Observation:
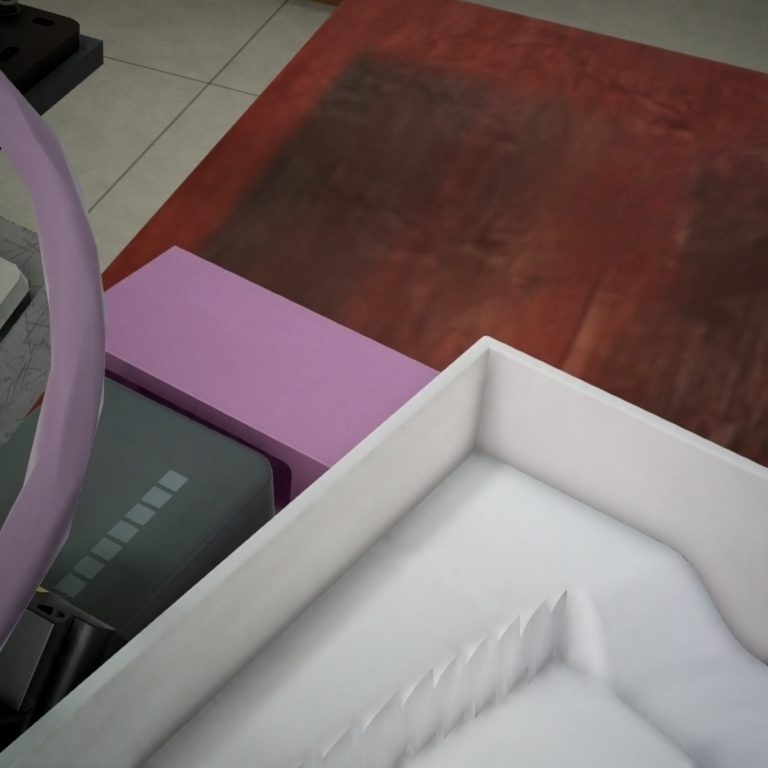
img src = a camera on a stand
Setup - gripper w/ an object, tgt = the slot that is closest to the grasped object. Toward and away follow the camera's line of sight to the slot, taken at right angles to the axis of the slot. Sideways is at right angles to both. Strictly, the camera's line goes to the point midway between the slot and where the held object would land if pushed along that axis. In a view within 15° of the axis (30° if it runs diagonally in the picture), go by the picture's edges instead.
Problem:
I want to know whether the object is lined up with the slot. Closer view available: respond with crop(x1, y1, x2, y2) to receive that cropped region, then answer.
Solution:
crop(0, 240, 440, 680)
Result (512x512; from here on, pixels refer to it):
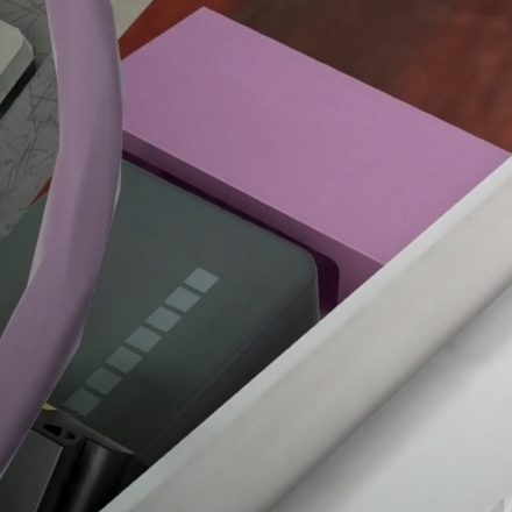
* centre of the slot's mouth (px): [219, 238]
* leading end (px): [215, 231]
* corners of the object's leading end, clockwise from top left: [110, 149], [318, 250], [321, 316], [120, 214]
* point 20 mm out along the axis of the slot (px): [165, 281]
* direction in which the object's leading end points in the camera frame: [0.55, -0.57, 0.61]
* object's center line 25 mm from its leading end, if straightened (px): [146, 285]
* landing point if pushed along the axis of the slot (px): [219, 228]

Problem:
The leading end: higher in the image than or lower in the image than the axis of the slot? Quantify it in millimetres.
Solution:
2 mm higher

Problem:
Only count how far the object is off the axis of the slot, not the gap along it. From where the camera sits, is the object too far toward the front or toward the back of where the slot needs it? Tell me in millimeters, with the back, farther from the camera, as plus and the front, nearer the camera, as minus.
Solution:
-3 mm

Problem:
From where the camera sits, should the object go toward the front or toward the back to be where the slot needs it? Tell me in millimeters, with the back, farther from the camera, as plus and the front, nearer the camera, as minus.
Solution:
+3 mm

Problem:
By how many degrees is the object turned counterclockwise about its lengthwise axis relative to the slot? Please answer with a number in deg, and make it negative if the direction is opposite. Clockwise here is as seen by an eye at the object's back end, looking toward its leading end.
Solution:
1.2

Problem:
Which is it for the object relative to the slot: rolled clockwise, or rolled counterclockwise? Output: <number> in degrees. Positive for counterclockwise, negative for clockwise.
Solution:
1.2

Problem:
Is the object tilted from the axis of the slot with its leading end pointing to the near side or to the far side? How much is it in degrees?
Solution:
5.1 deg to the near side

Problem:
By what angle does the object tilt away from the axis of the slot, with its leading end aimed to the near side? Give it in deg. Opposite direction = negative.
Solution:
5.1
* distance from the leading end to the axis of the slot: 3 mm
